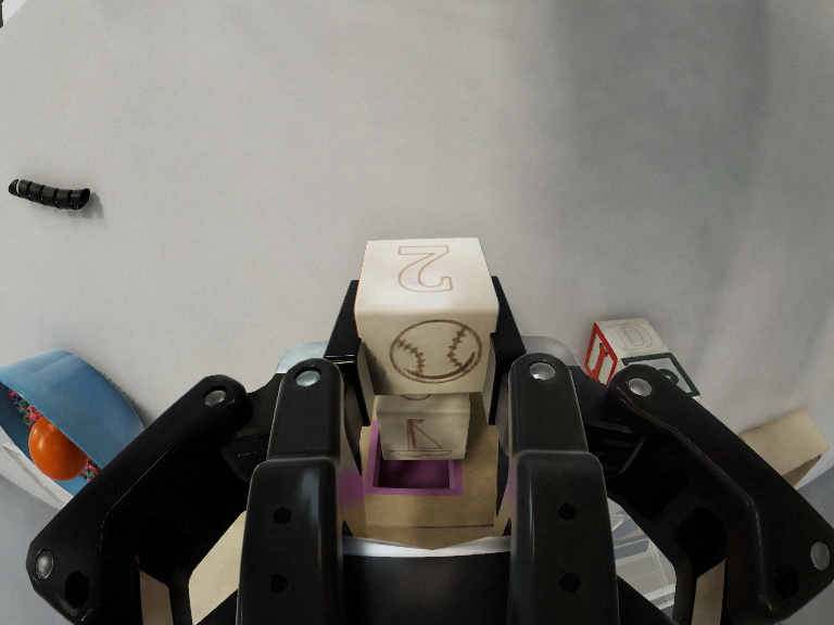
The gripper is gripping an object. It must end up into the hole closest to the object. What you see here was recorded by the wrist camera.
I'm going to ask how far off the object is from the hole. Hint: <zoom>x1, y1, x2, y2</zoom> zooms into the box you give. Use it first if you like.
<zoom>200, 180, 620, 600</zoom>
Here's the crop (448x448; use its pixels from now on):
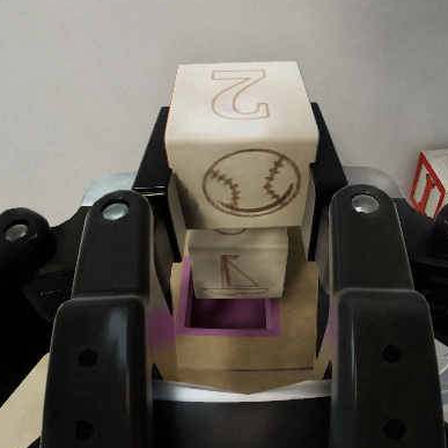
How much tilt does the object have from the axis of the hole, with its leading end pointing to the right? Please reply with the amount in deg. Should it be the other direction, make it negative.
2
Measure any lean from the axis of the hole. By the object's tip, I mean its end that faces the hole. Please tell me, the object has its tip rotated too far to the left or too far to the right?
Too far to the right.
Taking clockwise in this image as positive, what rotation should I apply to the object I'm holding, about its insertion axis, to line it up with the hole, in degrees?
+2°
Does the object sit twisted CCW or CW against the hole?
It sits twisted 2° CCW.
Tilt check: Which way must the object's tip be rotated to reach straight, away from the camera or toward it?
The tip must be rotated 7° toward the camera.
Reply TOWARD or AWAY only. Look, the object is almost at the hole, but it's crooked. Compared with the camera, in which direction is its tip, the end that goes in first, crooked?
AWAY
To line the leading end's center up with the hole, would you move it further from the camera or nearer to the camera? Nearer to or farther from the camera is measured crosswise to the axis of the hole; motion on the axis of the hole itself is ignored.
Further
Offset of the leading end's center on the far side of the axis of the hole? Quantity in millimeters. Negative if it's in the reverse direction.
-3
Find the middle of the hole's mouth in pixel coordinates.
[228, 294]
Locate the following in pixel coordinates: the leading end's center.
[241, 186]
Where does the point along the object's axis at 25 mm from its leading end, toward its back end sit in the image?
[240, 110]
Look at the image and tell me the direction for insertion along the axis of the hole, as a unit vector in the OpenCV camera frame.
[-0.01, 0.83, 0.55]
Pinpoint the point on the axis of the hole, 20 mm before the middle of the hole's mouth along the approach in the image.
[229, 261]
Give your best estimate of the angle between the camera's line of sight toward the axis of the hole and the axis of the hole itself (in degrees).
34°
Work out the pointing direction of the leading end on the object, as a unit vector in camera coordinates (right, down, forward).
[0.03, 0.76, 0.65]
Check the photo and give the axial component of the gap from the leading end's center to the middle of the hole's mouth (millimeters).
57 mm
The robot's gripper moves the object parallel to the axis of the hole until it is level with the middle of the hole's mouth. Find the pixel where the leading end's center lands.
[236, 301]
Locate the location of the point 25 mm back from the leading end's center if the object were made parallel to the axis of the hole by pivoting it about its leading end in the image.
[243, 103]
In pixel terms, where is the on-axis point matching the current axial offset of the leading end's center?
[230, 178]
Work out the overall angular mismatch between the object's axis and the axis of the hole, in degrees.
7°
